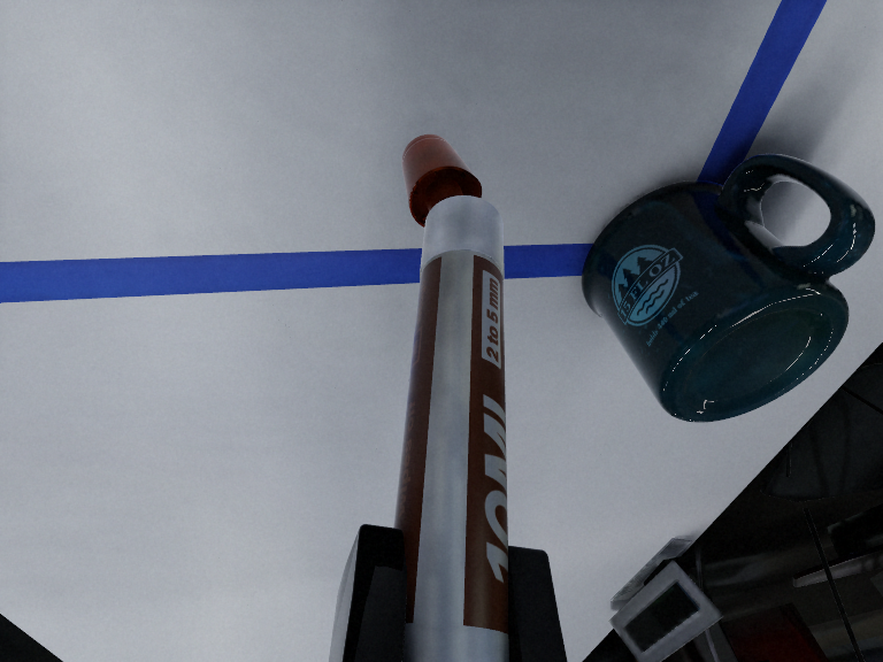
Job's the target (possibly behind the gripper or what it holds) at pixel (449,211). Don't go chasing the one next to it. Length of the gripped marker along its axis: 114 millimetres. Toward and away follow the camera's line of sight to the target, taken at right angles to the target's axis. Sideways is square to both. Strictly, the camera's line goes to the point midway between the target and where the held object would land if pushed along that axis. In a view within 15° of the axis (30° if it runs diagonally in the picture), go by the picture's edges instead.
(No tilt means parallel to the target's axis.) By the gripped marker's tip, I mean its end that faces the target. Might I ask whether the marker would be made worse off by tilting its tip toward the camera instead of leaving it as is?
Yes
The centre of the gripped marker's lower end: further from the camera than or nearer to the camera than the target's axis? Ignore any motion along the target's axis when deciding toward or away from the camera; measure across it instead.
Nearer
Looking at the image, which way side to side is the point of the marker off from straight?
Right
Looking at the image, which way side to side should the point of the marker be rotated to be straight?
Left
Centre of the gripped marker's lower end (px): (464, 225)
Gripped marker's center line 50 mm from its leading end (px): (455, 424)
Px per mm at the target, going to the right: 4.1
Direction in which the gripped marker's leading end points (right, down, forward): [0.06, -0.80, 0.59]
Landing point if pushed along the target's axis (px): (454, 204)
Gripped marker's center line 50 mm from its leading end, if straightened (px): (538, 393)
